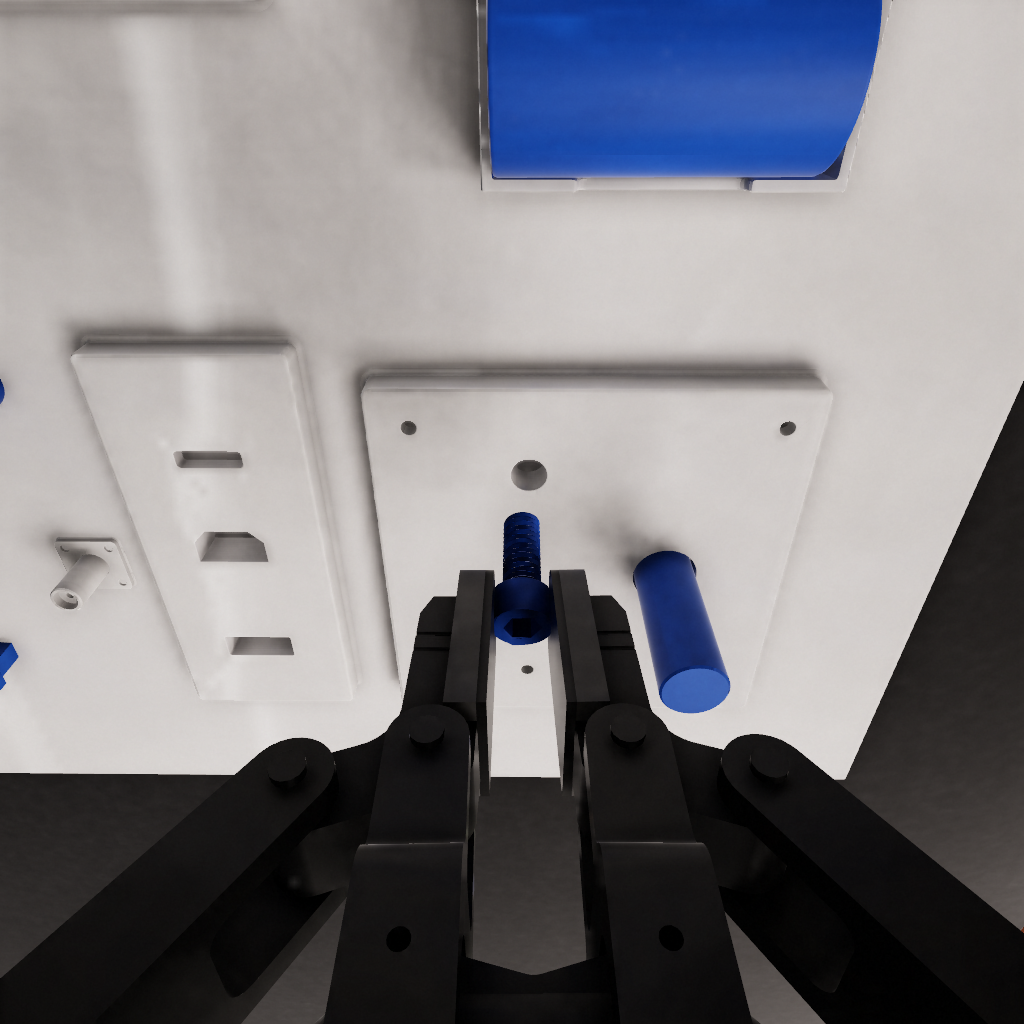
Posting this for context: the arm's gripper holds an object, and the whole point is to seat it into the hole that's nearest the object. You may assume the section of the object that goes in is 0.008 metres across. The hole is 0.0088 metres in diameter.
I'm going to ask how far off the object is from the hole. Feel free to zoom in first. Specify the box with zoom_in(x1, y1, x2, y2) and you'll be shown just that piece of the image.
zoom_in(420, 410, 660, 650)
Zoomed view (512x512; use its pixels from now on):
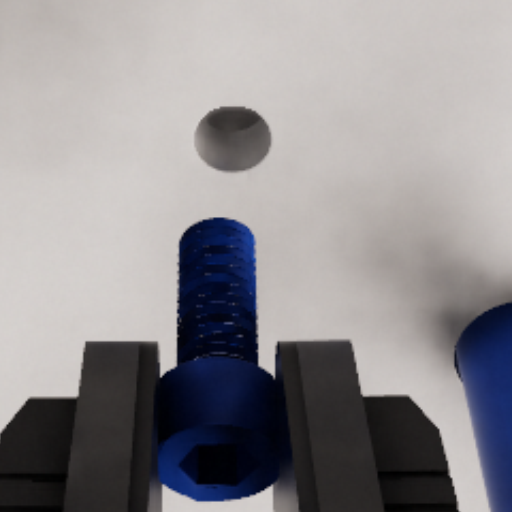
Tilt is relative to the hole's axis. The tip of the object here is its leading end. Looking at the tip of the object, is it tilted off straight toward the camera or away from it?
Toward
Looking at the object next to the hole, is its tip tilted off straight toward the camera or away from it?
Its tip is tilted off toward the camera.
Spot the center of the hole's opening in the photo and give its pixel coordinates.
(232, 140)
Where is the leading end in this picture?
(216, 242)
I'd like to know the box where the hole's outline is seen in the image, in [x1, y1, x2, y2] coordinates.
[194, 107, 270, 172]
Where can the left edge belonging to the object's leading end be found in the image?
(178, 242)
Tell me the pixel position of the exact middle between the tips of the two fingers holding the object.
(218, 466)
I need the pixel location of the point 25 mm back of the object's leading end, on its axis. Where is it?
(217, 436)
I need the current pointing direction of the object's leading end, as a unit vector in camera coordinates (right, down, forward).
[0.01, -0.72, 0.70]
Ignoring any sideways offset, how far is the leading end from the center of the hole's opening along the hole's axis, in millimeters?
21 mm
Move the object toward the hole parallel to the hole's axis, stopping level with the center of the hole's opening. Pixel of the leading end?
(216, 140)
